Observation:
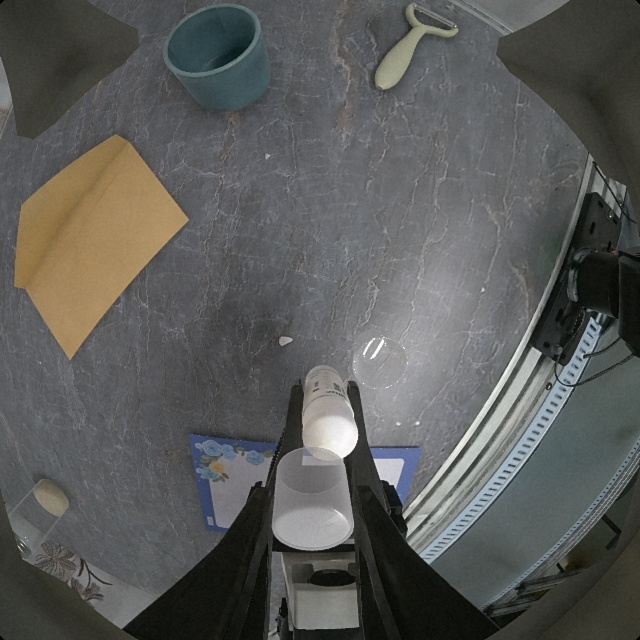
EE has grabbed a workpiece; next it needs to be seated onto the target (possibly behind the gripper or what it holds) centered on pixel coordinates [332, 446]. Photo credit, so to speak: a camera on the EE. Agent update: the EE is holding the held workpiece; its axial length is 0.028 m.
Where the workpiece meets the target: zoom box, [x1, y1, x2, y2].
[250, 410, 390, 550]
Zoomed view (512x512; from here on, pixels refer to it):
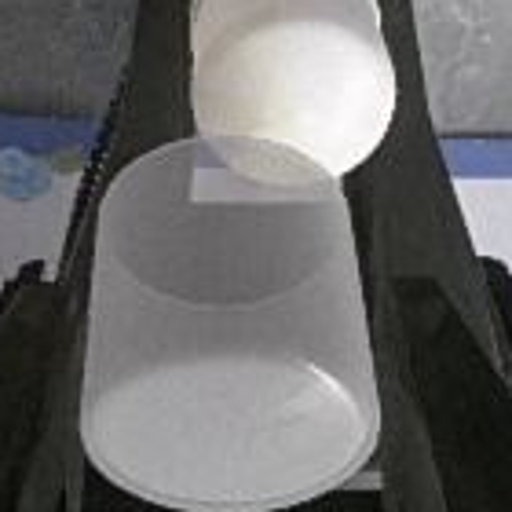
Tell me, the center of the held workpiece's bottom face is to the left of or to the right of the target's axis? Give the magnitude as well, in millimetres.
left, 8.6 mm
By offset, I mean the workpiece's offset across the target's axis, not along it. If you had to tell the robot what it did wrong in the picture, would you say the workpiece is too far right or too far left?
I'd say it's too far left.
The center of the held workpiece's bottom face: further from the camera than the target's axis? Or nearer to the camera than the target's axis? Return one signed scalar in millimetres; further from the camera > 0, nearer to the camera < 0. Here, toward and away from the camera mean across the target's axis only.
+1.2
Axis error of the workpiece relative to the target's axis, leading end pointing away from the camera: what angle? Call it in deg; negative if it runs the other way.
-2
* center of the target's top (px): (300, 134)
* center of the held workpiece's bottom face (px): (224, 227)
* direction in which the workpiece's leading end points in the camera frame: [-0.04, -0.27, 0.96]
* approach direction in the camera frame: [-0.03, -0.24, 0.97]
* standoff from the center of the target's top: 13.8 mm
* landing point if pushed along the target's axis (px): (223, 147)
